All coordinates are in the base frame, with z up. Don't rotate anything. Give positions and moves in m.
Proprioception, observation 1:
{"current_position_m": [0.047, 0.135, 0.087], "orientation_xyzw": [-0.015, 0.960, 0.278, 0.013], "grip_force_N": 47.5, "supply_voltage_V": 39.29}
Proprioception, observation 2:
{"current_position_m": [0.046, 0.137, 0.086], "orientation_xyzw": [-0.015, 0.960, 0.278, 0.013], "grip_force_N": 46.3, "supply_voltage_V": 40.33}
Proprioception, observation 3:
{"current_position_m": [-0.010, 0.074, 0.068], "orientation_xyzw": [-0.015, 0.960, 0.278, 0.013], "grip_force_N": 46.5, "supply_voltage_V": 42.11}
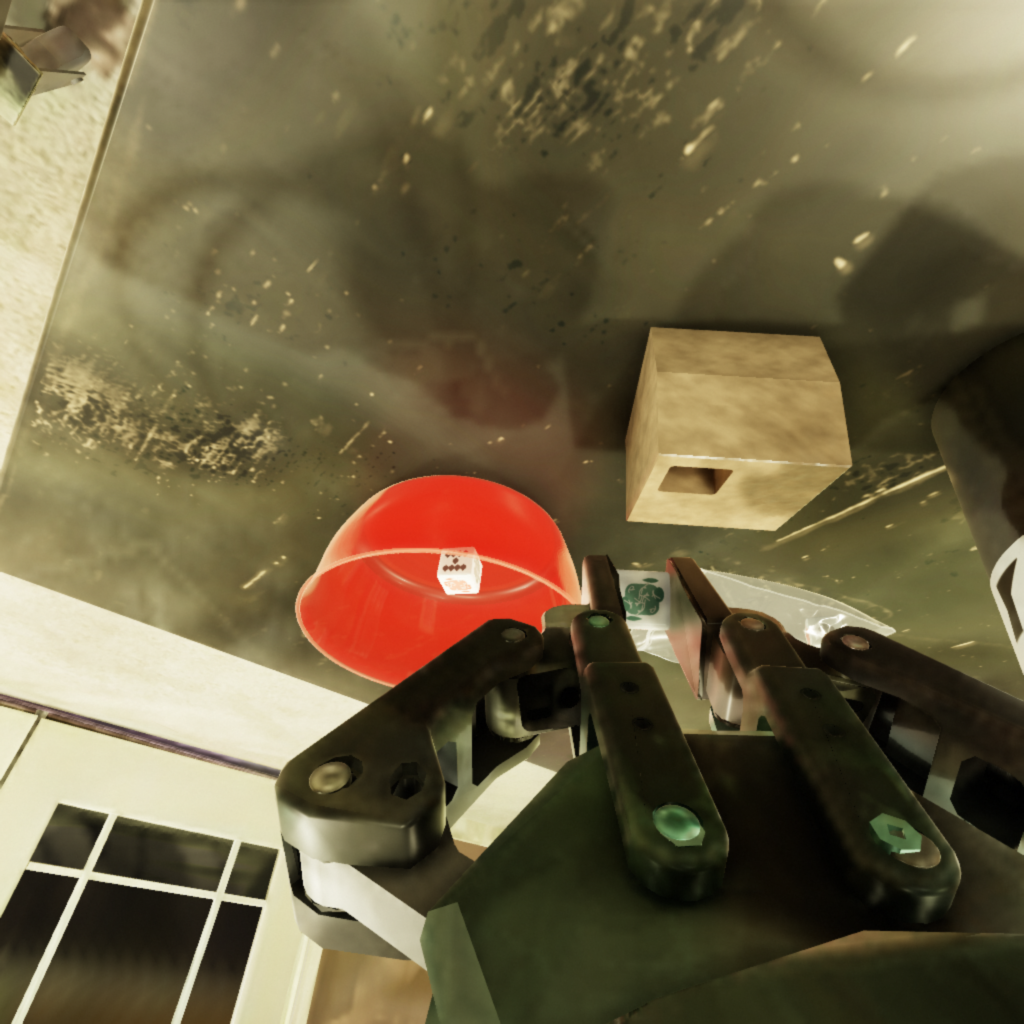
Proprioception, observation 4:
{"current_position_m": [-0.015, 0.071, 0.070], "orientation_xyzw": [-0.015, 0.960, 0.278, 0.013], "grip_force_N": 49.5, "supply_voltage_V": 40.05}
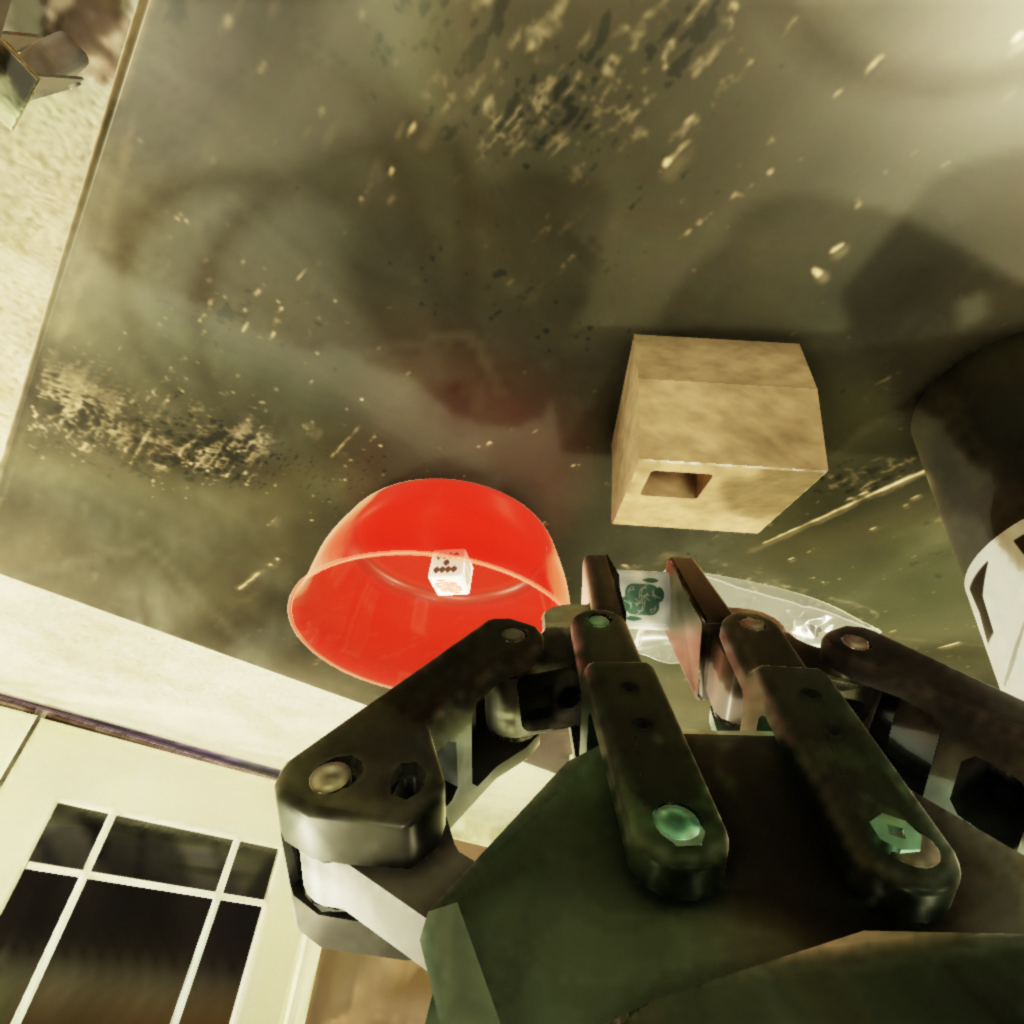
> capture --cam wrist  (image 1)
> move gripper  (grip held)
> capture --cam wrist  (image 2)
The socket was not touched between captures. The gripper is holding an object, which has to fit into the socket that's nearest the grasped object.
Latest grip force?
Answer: 49.5 N

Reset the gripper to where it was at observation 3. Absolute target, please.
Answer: [-0.010, 0.074, 0.068]
